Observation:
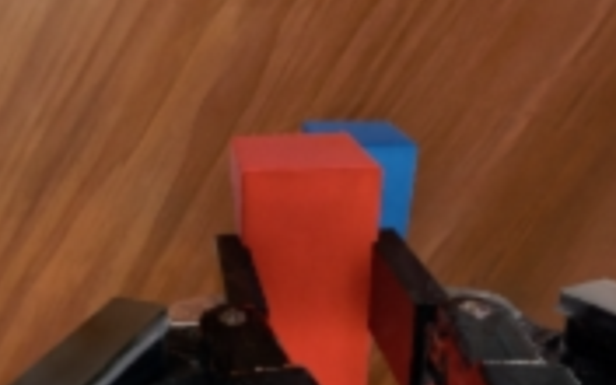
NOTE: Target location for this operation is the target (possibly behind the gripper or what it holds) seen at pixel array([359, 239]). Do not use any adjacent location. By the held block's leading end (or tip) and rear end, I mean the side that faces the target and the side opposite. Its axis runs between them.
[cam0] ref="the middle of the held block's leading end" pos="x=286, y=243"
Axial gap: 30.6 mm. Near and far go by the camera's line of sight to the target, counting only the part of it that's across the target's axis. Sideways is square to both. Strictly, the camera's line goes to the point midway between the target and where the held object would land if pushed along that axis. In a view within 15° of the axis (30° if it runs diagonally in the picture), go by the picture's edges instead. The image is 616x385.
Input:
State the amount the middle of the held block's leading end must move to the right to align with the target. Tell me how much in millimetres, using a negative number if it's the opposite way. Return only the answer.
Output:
18.4
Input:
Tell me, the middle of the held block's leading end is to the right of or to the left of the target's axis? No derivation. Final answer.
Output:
left
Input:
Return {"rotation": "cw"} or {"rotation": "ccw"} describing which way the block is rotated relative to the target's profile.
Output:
{"rotation": "ccw"}
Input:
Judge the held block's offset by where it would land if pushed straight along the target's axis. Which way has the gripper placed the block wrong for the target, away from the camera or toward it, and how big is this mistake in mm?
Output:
Toward the camera, 23.3 mm.
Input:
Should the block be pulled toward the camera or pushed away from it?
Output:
pushed
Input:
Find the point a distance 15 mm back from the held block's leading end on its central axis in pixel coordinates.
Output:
x=296, y=268
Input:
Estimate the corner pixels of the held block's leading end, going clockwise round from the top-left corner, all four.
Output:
x=229, y=135, x=349, y=130, x=337, y=341, x=230, y=343
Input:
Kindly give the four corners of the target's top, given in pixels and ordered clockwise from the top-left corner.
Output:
x=318, y=144, x=420, y=143, x=396, y=326, x=304, y=324
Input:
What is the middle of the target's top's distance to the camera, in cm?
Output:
22.9 cm
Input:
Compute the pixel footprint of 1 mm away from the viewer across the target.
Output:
3.0
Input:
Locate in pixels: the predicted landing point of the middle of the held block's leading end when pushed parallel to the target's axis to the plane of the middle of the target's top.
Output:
x=270, y=204
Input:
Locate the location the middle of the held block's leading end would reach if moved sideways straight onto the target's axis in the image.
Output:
x=388, y=283
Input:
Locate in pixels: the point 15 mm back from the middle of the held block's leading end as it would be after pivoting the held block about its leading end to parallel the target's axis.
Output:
x=295, y=268
